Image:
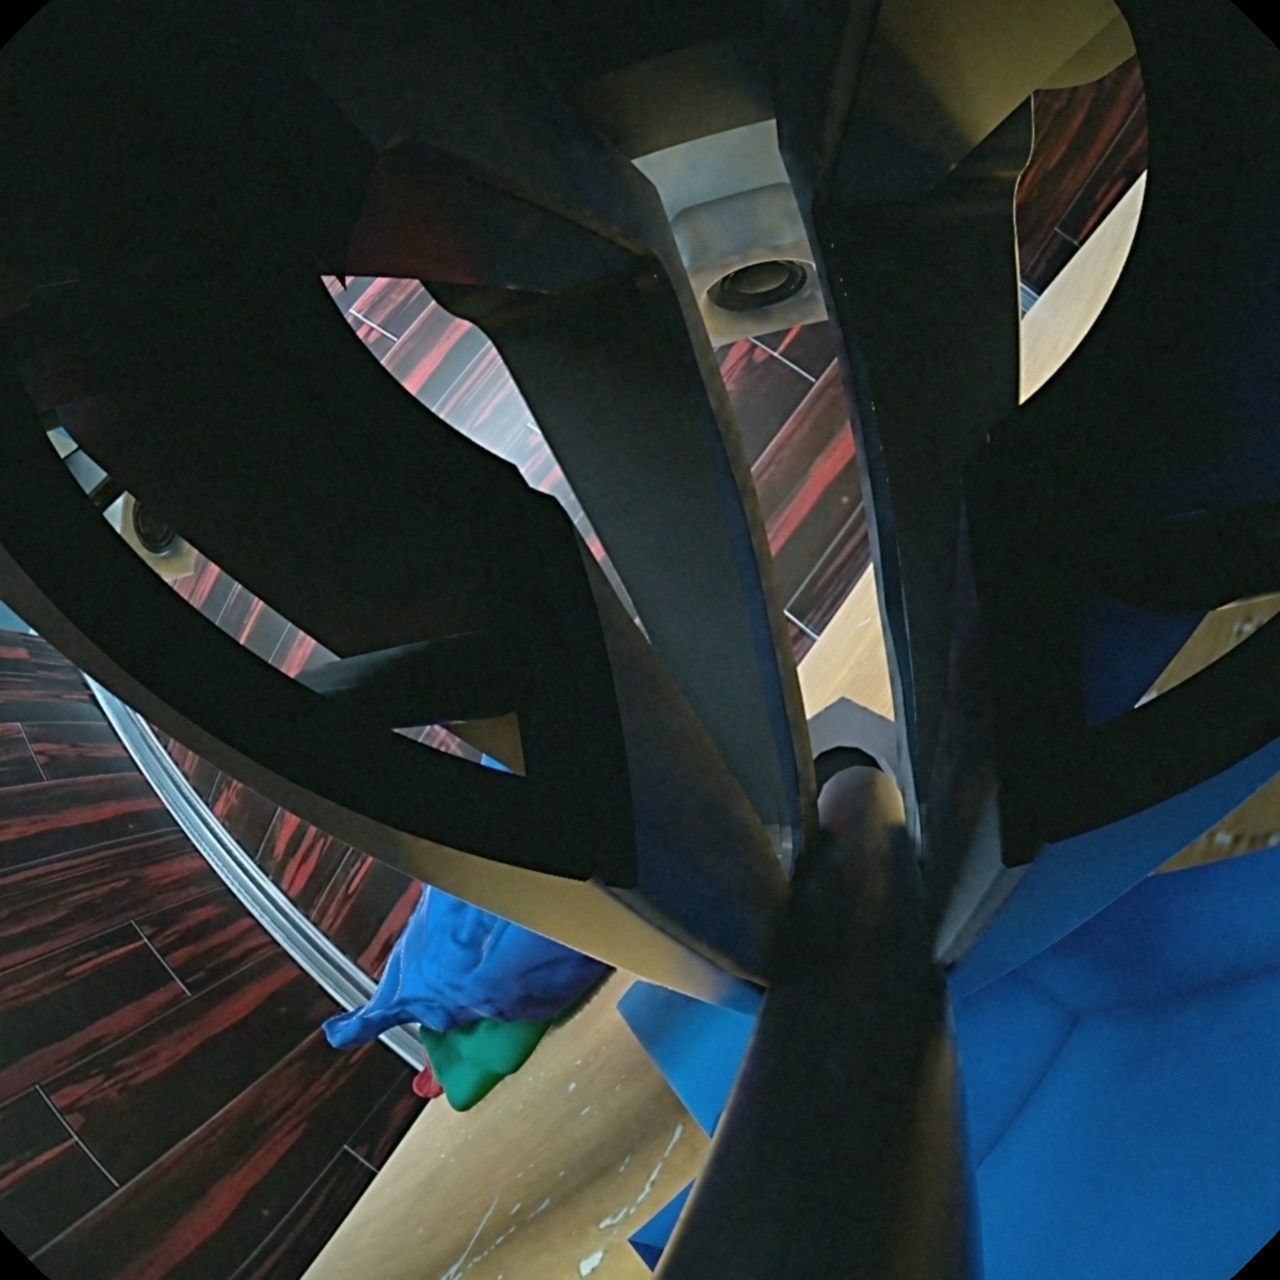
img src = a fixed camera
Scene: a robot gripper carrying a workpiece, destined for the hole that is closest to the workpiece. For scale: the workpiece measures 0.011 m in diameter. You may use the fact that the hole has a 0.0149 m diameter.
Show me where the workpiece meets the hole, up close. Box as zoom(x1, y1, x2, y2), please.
zoom(710, 740, 960, 990)
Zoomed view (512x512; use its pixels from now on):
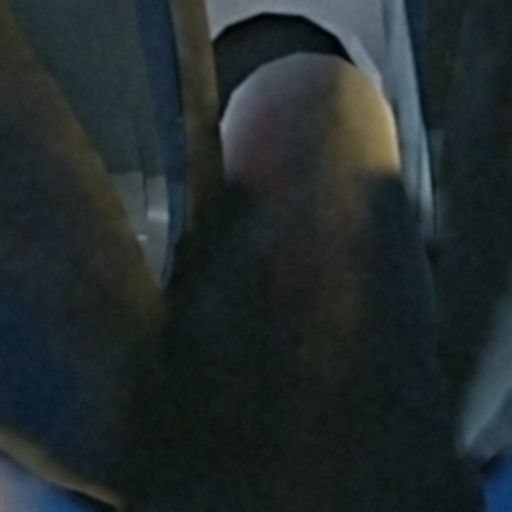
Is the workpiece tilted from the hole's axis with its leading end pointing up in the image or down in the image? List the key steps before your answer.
Leading end at (306, 133)
30 mm back along its center line: (306, 335)
If it were straight, that would be at (370, 195)
The difference has a component of 140.3 px down in the image
At about 24.78 px/mm, that's 140.3 / 24.78 = 5.7 mm
Its rear end leans asin(5.7 / 30) = 11° that way, so its leading end points up in the image
So: Up
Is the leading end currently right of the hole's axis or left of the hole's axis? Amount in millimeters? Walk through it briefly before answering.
Leading end at (306, 133), hole at (281, 113)
Gap along the axis ≈ 9.3 mm
Pushed straight in, it lands at (295, 122)
Its miss has a component of 13.7 px right
Scale that way ≈ 14.09 px/mm
Offset = 13.7 / 14.09 = 1.0 mm
So: 1.0 mm right
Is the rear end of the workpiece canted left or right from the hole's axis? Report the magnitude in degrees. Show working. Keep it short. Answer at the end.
Leading end at (306, 133)
30 mm back along its center line: (306, 335)
If it were straight, that would be at (370, 195)
The difference has a component of 58.8 px left
At about 25.09 px/mm, that's 58.8 / 25.09 = 2.3 mm
Its rear end leans asin(2.3 / 30) = 4° that way, so its leading end points right
So: 4° left
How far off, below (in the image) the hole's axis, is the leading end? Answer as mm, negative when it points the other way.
0.7
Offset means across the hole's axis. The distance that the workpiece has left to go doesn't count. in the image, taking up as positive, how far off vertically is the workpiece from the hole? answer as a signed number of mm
-0.7 mm
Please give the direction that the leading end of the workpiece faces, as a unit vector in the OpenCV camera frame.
[0.34, 0.00, 0.94]
